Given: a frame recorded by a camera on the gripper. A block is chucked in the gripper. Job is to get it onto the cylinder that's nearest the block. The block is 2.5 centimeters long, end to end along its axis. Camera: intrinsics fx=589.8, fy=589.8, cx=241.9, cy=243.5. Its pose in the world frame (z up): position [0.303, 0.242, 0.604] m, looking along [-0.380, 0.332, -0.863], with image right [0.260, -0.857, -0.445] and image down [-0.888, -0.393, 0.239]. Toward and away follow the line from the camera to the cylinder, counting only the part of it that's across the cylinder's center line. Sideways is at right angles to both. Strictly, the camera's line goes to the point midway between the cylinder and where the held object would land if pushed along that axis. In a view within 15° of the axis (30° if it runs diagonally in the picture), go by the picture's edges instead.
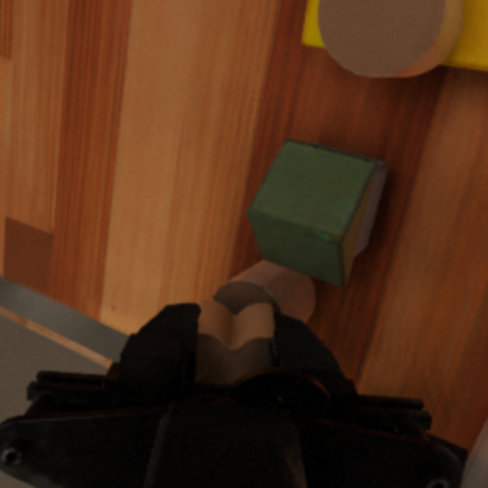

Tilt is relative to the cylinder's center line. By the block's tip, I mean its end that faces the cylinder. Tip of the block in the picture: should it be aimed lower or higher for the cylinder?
lower
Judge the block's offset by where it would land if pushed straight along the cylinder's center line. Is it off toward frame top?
No
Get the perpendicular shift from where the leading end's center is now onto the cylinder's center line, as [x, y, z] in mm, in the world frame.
[2.6, 0.0, 0.0]
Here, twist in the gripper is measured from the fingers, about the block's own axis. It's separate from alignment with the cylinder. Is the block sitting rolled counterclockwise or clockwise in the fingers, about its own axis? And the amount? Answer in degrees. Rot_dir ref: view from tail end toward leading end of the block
Counterclockwise, 1°
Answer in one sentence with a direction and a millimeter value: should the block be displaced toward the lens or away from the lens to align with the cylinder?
It should be displaced 2.3 mm toward the lens.
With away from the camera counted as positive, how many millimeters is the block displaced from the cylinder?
2.3 mm
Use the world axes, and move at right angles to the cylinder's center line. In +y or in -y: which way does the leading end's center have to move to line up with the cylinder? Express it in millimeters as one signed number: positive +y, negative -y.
0.0
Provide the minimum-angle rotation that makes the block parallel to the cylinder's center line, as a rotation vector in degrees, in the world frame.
[-25, -6, 0]
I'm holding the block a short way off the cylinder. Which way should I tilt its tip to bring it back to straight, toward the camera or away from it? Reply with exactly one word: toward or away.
toward
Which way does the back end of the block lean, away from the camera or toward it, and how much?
Toward the camera, 19 degrees.
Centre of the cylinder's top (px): (245, 320)
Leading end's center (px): (233, 335)
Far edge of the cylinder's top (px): (218, 342)
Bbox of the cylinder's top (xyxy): [208, 280, 284, 360]
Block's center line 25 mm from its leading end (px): (231, 373)
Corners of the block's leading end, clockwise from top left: (197, 298), (273, 303), (267, 371), (194, 366)
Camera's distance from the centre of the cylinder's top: 20.2 cm
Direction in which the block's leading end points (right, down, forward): [0.00, -0.29, 0.96]
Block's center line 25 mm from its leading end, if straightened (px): (194, 367)
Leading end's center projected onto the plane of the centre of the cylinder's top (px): (243, 327)
